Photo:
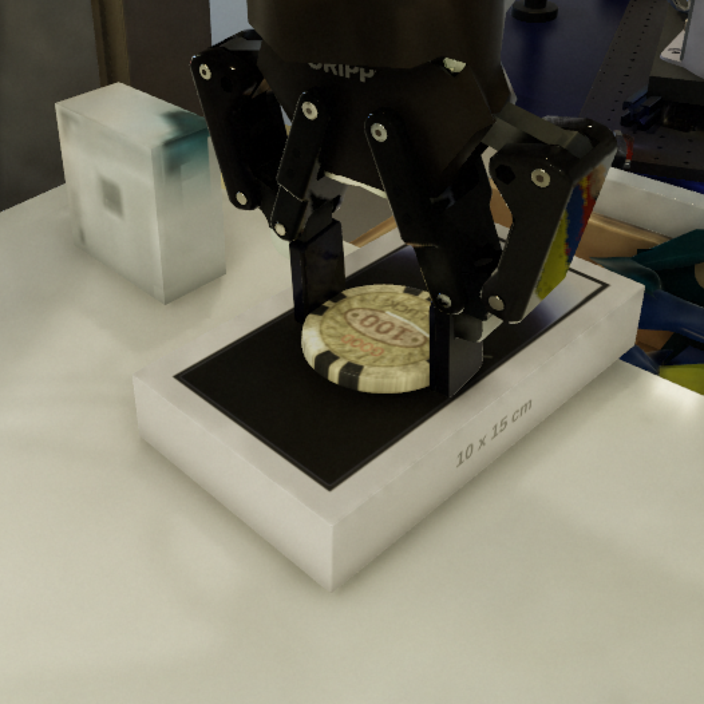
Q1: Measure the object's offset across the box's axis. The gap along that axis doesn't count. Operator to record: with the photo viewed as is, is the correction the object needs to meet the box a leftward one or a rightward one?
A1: Rightward
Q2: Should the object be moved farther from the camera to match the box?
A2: Yes
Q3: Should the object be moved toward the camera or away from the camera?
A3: away from the camera
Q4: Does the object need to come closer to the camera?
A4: No.
